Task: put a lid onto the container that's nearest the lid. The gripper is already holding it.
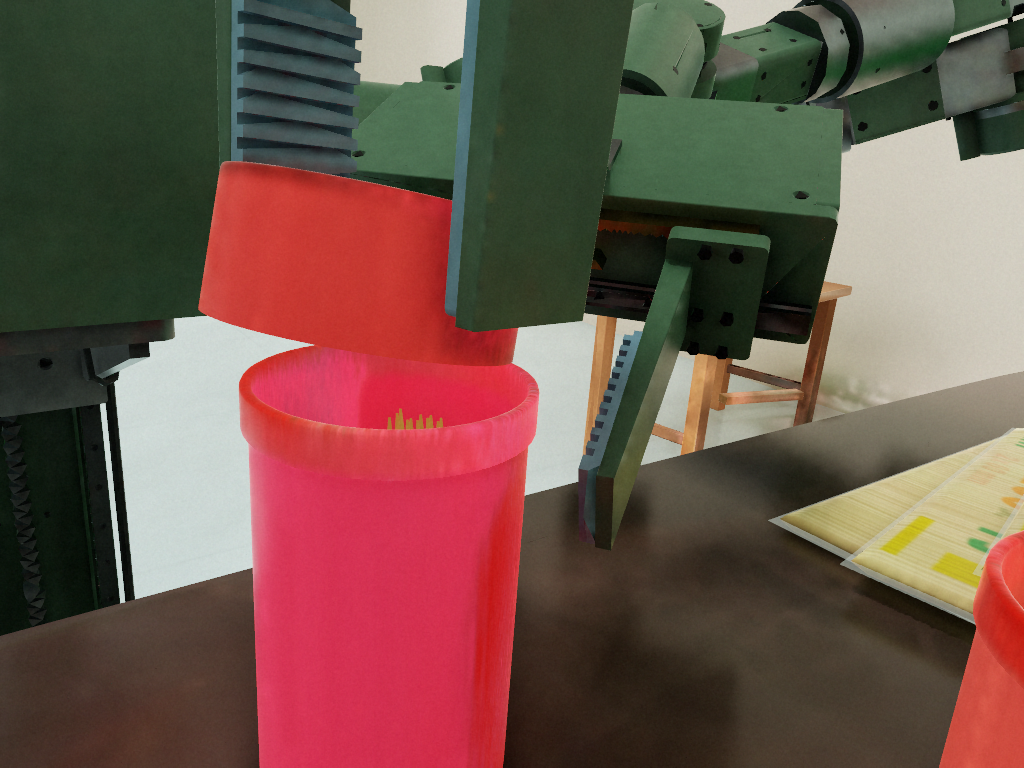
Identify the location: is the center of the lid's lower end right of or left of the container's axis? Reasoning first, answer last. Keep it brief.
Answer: Leading end at (362, 332), container at (393, 378)
Gap along the axis ≈ 5.9 mm
Pushed straight on, it lands at (362, 365)
Its miss has a component of 31.8 px left
Scale that way ≈ 6.11 px/mm
Offset = 31.8 / 6.11 = 5.2 mm
Answer: Left
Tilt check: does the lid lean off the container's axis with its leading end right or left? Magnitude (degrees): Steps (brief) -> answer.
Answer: Leading end at (362, 332)
20 mm back along its center line: (382, 212)
If it were straight, that would be at (363, 210)
The difference has a component of 18.4 px right
At about 6.31 px/mm, that's 18.4 / 6.31 = 2.9 mm
Its top leans asin(2.9 / 20) = 8° that way, so its leading end points left
Answer: Left, 8 degrees
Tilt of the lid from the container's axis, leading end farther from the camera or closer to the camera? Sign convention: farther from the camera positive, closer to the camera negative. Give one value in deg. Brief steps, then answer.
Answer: If it were straight, the lid would be seen about 75° from end-on
It's seen about 84° from end-on
Its top leans 84 - 75 = 9° farther from the camera, so its leading end points closer to the camera
Answer: -9
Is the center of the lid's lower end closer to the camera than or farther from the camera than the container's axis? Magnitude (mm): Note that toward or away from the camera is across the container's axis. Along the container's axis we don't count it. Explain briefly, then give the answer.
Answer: Leading end at (362, 332), container at (393, 378)
Gap along the axis ≈ 5.9 mm
Pushed straight on, it lands at (362, 365)
Its miss has a component of 11.5 px farther from the camera
Scale that way ≈ 1.82 px/mm
Offset = 11.5 / 1.82 = 6.3 mm
Answer: Farther, 6.3 mm
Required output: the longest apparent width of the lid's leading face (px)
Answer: 319 px
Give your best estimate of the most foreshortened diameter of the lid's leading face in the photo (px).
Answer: 35 px
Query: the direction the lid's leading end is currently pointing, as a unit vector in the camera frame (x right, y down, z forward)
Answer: [-0.19, 0.97, 0.14]
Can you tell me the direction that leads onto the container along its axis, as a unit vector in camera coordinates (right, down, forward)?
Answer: [-0.07, 0.95, 0.31]
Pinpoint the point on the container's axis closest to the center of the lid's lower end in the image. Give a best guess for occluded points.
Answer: (394, 343)
